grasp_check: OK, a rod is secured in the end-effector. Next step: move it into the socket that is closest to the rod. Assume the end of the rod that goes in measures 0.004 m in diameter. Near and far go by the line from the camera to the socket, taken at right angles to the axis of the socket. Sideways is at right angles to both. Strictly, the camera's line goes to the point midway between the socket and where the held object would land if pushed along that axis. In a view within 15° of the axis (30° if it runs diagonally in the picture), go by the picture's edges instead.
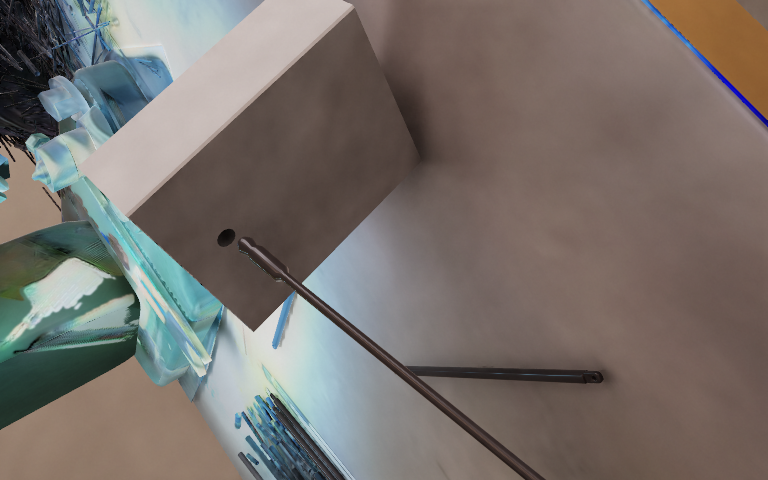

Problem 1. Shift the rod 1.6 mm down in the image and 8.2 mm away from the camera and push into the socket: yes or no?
No. Swing the rod's rear end 2° toward the camera, pivoting on its leading end. Then make that move, and slide it straight in.
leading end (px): [241, 241]
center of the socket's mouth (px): [226, 237]
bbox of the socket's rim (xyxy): [217, 228, 235, 246]
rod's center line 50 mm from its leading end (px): [416, 383]
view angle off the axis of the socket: 44°
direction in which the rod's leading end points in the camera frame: [-0.69, -0.47, 0.55]
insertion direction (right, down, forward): [-0.66, -0.47, 0.58]
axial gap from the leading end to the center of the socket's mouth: 12.5 mm
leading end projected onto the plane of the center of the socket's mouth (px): [210, 214]
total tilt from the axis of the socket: 3°
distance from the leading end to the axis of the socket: 8.4 mm
